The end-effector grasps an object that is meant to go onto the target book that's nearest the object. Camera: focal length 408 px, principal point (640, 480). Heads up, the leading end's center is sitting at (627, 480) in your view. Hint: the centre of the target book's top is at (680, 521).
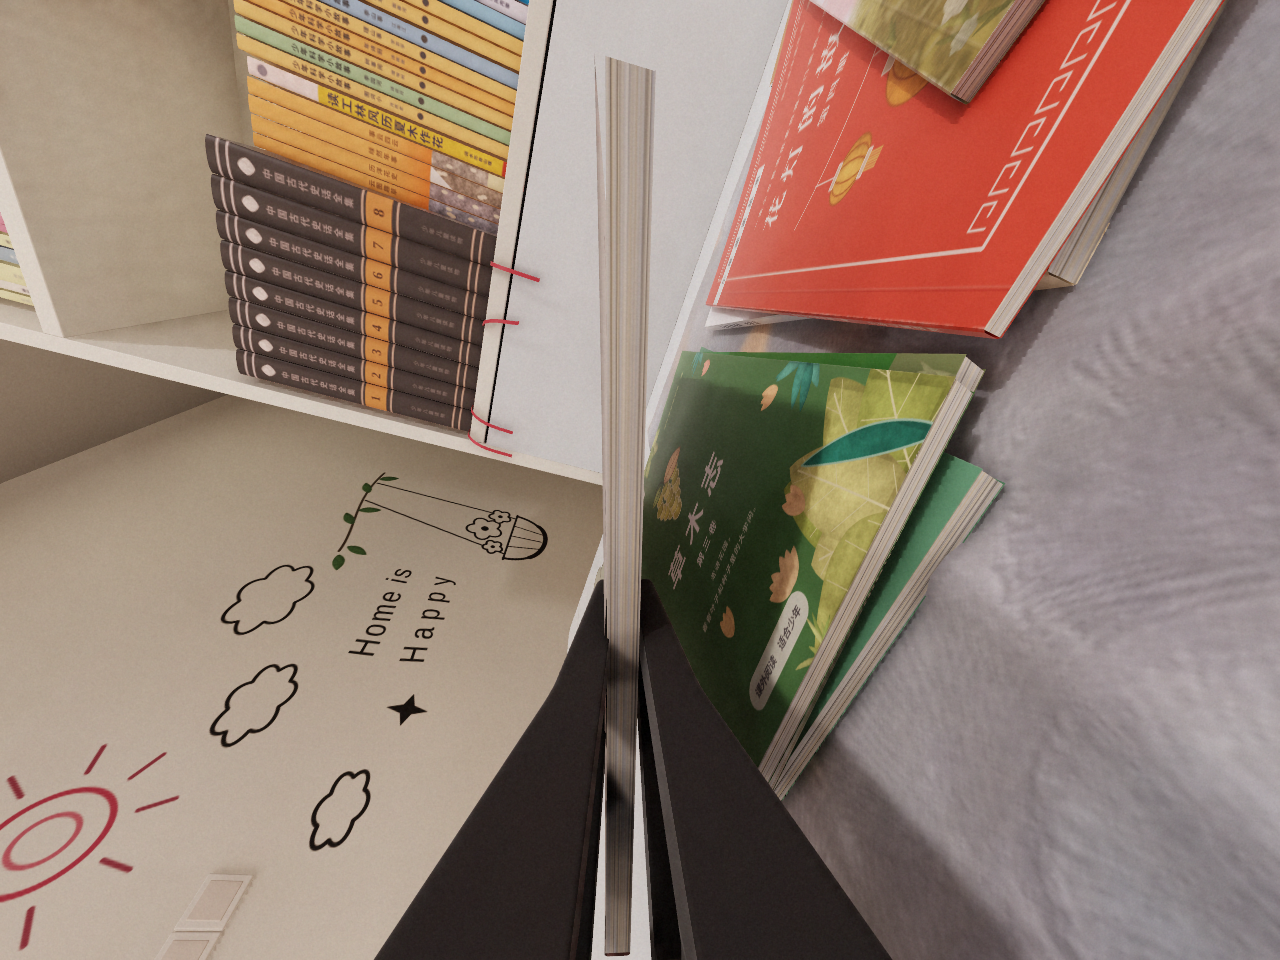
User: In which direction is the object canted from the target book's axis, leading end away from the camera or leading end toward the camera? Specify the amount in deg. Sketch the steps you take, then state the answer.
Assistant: If it were straight, the object would be seen about 80° from end-on
It's seen about 89° from end-on
Its rear end leans 89 - 80 = 9° away from the camera, so its leading end points toward the camera
Answer: 9° toward
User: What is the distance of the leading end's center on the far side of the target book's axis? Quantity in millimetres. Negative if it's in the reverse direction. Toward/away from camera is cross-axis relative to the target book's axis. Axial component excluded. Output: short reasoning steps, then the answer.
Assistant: Leading end at (627, 480), target book at (680, 521)
Gap along the axis ≈ 34.2 mm
Pushed straight on, it lands at (697, 497)
Its miss has a component of 11.0 px toward the camera
Scale that way ≈ 0.69 px/mm
Offset = 11.0 / 0.69 = 15.9 mm
Answer: -15.9
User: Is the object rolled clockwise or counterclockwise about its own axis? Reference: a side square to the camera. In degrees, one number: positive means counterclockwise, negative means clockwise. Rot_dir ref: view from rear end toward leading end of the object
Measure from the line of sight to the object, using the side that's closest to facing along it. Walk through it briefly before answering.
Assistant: Across its leading end, its midline runs from (624, 643) to (631, 281)
Square to the camera, that would run from (625, 665) to (630, 296)
So it's rolled about 13° clockwise
Answer: -13
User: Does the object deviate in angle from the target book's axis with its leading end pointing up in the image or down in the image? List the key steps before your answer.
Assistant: Leading end at (627, 480)
10 mm back along its center line: (605, 480)
If it were straight, that would be at (606, 475)
The difference has a component of 4.9 px down in the image
At about 2.22 px/mm, that's 4.9 / 2.22 = 2.2 mm
Its rear end leans asin(2.2 / 10) = 13° that way, so its leading end points up in the image
Answer: up
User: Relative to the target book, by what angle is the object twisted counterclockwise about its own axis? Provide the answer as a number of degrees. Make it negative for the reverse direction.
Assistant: 5
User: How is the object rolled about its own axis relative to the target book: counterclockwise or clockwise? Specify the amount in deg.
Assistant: 5° counterclockwise
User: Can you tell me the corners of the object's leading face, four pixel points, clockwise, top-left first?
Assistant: (656, 66), (630, 955), (622, 553), (626, 323)
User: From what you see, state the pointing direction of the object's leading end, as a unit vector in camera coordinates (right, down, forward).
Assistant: [1.00, 0.01, 0.05]
